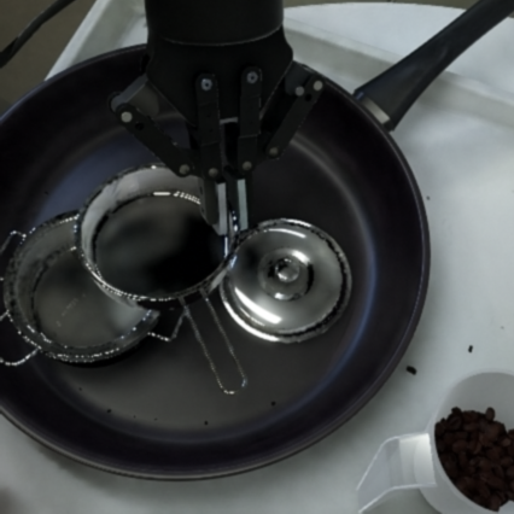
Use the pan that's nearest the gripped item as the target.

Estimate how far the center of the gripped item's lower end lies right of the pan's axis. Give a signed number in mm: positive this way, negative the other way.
-20.2

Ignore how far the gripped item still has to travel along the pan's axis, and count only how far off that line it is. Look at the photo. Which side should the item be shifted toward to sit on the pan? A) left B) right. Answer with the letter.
B

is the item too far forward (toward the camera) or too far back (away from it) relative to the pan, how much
too far forward, 14.8 mm

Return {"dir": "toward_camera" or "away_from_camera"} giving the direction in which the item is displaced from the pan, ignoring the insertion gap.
{"dir": "toward_camera"}

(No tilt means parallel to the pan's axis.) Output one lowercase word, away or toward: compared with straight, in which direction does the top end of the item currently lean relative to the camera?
away

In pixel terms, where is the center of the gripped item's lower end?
(161, 248)

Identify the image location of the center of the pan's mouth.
(191, 228)

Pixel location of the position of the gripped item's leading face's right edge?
(230, 240)

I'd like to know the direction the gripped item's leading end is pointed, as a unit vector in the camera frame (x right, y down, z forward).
[-0.08, 0.56, 0.82]

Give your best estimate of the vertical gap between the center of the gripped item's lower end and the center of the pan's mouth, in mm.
6.0

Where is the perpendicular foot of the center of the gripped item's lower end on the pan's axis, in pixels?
(191, 224)

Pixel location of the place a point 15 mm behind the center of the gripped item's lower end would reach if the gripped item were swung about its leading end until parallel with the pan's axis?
(159, 238)

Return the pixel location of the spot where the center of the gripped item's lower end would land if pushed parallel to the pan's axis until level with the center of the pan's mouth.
(161, 252)

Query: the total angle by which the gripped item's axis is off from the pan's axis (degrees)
6.0
